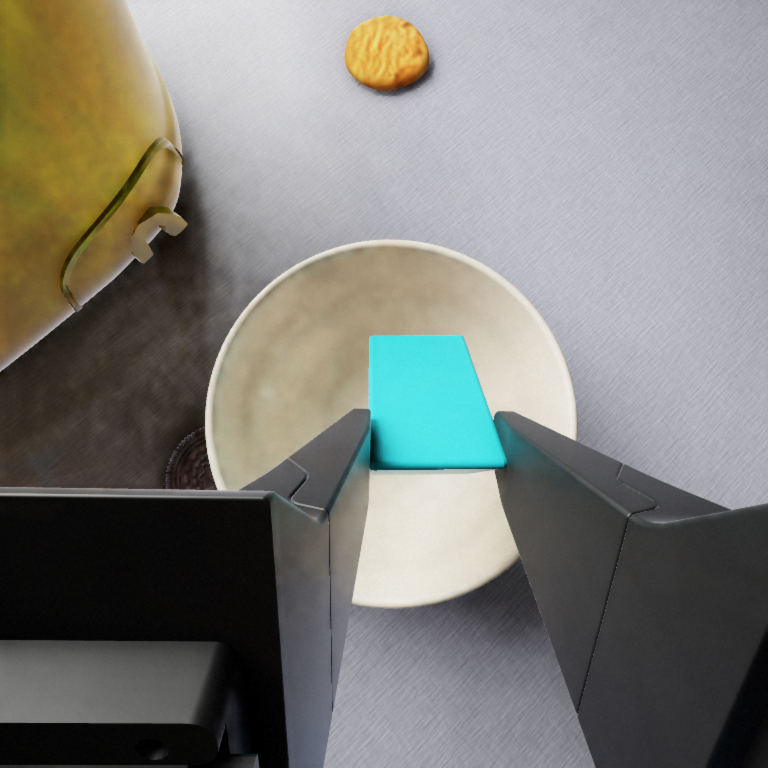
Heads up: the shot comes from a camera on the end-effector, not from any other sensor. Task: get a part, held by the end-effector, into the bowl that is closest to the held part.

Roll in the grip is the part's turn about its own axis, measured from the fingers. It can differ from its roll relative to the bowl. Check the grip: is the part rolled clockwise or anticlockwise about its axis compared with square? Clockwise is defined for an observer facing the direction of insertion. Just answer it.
anticlockwise
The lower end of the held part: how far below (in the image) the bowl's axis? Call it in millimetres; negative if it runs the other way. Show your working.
Leading end at (418, 403), bowl at (392, 408)
Gap along the axis ≈ 13.3 mm
Pushed straight in, it lands at (414, 411)
Its miss has a component of 2.9 px toward the bottom of the picture
Scale that way ≈ 3.11 px/mm
Offset = 2.9 / 3.11 = 0.9 mm
Answer: 0.9
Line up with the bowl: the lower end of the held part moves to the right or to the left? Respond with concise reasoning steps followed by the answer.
Leading end at (418, 403), bowl at (392, 408)
Gap along the axis ≈ 13.3 mm
Pushed straight in, it lands at (414, 411)
Its miss has a component of 22.0 px to the right
Scale that way ≈ 3.14 px/mm
Offset = 22.0 / 3.14 = 7.0 mm
Answer: left
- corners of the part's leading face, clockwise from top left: (368, 337), (463, 336), (470, 474), (370, 475)
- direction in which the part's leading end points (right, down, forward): [-0.02, 0.23, 0.97]
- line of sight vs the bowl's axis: 10°
